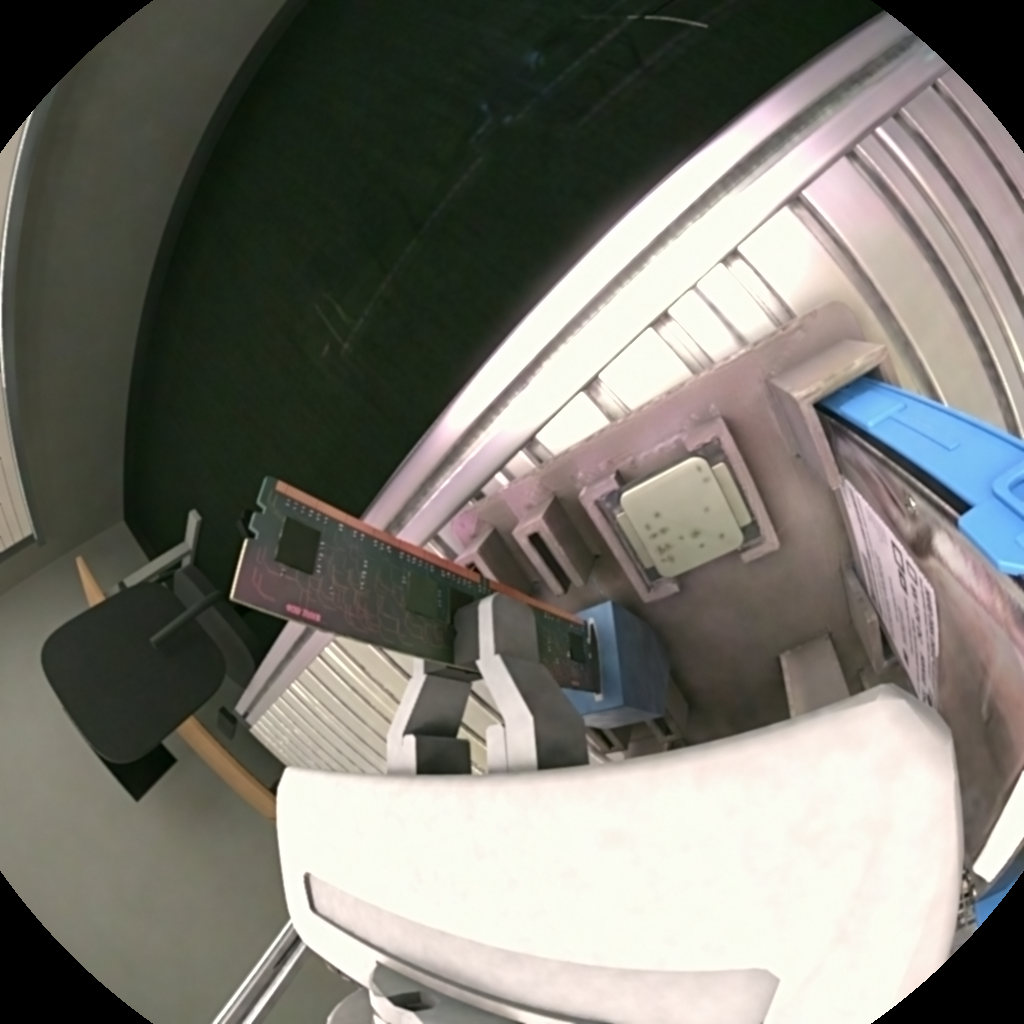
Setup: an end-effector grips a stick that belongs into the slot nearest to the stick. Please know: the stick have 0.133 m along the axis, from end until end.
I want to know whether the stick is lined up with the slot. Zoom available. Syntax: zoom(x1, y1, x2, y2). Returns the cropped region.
zoom(280, 420, 610, 750)
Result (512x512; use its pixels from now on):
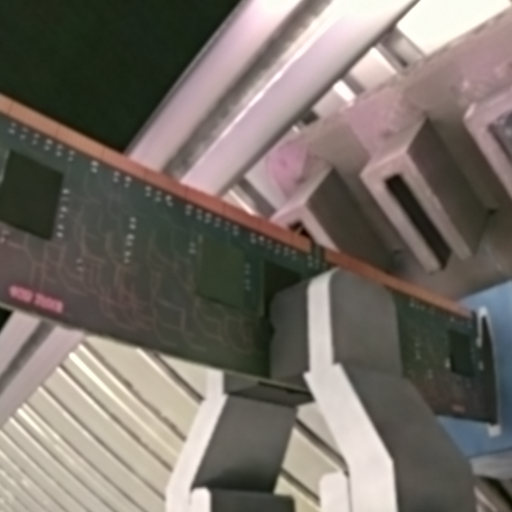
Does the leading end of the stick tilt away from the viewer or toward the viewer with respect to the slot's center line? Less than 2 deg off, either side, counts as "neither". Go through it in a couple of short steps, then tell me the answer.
Leading end at x=482, y=366
50 mm back along its center line: x=355, y=328
If it were straight, that would be at x=355, y=310
The difference has a component of 7.4 px toward the viewer
At about 3.39 px/mm, that's 7.4 / 3.39 = 2.2 mm
Its tail end leans asin(2.2 / 50) = 3° that way, so its leading end points away from the viewer
=> Away
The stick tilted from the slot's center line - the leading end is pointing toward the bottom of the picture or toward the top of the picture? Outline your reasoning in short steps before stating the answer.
Leading end at x=482, y=366
50 mm back along its center line: x=355, y=328
If it were straight, that would be at x=355, y=310
The difference has a component of 16.4 px toward the bottom of the picture
At about 4.84 px/mm, that's 16.4 / 4.84 = 3.4 mm
Its tail end leans asin(3.4 / 50) = 4° that way, so its leading end points toward the top of the picture
=> Up
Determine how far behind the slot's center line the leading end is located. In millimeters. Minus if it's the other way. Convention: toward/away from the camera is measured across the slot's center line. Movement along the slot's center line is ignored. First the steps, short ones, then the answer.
Leading end at x=482, y=366, slot at x=488, y=369
Gap along the axis ≈ 3.3 mm
Pushed straight in, it lands at x=488, y=369
Its miss has a component of 0.2 px away from the viewer
Scale that way ≈ 3.11 px/mm
Offset = 0.2 / 3.11 = 0.1 mm
=> 0.1
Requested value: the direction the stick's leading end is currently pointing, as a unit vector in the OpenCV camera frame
[0.65, 0.40, 0.64]
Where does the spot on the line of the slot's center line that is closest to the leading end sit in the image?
x=482, y=366
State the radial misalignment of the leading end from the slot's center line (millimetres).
0.1 mm
